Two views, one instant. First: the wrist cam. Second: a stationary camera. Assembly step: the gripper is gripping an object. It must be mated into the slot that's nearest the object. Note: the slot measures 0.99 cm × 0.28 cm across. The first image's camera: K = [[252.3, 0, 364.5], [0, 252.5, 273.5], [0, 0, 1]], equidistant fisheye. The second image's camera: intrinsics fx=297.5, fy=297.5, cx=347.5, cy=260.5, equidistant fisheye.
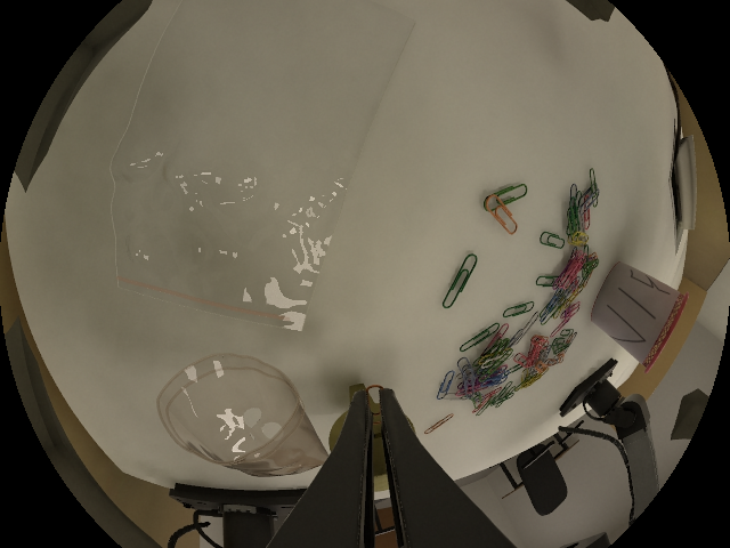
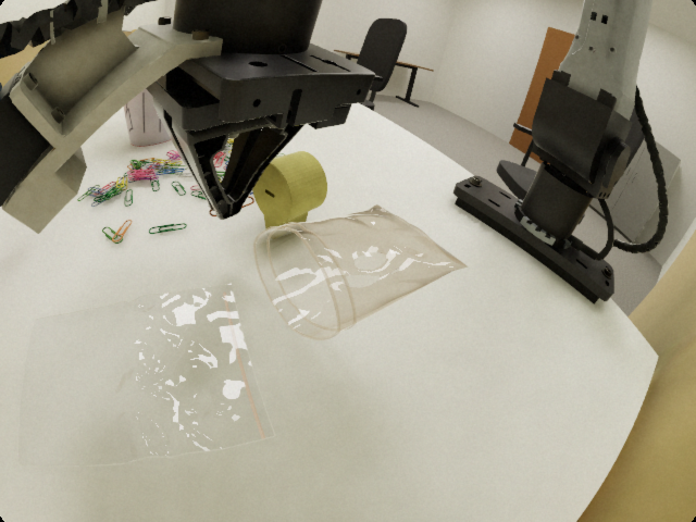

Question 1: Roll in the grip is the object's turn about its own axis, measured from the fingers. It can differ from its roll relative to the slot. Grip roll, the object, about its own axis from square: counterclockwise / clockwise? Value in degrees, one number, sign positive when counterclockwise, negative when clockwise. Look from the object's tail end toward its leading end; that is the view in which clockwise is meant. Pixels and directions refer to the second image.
1
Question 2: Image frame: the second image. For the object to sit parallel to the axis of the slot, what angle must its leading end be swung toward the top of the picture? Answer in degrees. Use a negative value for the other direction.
1
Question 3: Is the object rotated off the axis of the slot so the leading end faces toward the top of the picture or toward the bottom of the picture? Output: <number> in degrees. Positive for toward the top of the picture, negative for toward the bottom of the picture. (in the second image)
-1
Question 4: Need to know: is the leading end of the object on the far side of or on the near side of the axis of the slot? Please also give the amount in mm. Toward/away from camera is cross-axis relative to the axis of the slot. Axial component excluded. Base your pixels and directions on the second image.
3.2 mm to the far side
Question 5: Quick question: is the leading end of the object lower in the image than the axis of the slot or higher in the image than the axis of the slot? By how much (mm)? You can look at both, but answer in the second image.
1.1 mm higher
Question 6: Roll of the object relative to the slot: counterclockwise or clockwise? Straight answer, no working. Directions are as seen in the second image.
clockwise
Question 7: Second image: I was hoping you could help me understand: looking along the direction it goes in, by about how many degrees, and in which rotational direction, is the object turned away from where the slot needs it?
11° clockwise
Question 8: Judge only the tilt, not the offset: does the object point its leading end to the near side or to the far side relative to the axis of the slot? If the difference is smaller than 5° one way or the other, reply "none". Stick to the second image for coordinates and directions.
none
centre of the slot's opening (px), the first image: [372, 437]
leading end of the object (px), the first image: [376, 423]
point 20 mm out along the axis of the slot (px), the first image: [368, 417]
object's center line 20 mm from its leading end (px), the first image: [374, 401]
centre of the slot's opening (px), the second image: [269, 193]
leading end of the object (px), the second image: [253, 198]
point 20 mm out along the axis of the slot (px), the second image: [244, 203]
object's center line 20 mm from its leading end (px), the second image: [226, 208]
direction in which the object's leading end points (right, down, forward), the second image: [0.63, -0.41, 0.66]
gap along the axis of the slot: 11.0 mm
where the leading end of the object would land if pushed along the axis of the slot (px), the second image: [266, 193]
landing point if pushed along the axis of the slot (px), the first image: [377, 433]
